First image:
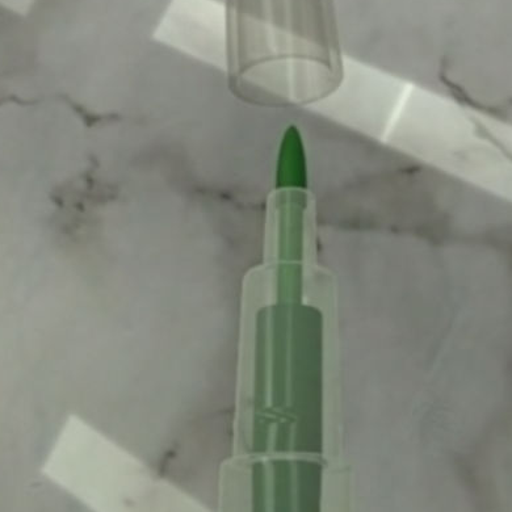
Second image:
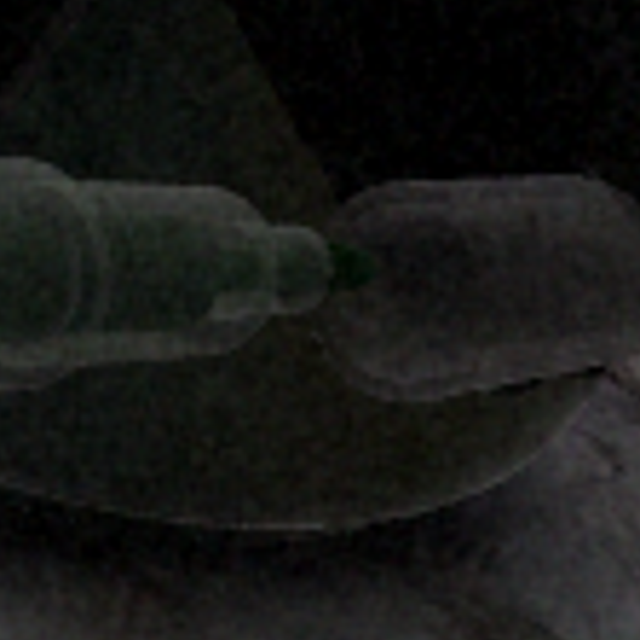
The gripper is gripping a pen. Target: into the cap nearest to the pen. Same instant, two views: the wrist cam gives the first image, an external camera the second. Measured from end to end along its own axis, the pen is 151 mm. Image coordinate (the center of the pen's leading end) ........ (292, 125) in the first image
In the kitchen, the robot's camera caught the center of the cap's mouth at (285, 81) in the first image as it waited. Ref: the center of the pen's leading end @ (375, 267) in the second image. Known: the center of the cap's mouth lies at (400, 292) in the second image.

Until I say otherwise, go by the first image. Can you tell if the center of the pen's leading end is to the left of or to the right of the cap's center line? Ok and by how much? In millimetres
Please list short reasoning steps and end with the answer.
Leading end at (292, 125), cap at (285, 81)
Gap along the axis ≈ 5.4 mm
Pushed straight in, it lands at (287, 69)
Its miss has a component of 2.9 px right
Scale that way ≈ 11.27 px/mm
Offset = 2.9 / 11.27 = 0.3 mm
=> 0.3 mm right

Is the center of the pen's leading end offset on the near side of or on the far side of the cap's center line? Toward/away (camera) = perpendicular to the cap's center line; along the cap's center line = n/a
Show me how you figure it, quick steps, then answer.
The first image: leading end at (292, 125), cap at (285, 81)
The second image: leading end at (375, 267), cap at (400, 292)
Let g be the gap along the axis, d the offset away from the first image's camera, and s the offset to the right in the first image
s ≈ 0.3 mm
In the first image it looks 3.7 mm out along the axis: 0.89 g + 0.46 d = 3.7
In the second image it looks -1.3 mm across the axis (down is positive): 0.67 d + 0.74 s = -1.3
Solving: g = 5.3 mm, d = -2.3 mm
=> Near side

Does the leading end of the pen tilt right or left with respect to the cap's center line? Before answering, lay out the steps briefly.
Leading end at (292, 125)
20 mm back along its center line: (288, 366)
If it were straight, that would be at (312, 363)
The difference has a component of 23.6 px left
At about 13.12 px/mm, that's 23.6 / 13.12 = 1.8 mm
Its back end leans asin(1.8 / 20) = 5° that way, so its leading end points right
=> Right
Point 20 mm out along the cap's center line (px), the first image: (303, 303)
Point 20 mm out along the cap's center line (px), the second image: (183, 321)
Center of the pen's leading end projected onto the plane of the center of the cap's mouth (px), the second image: (430, 260)
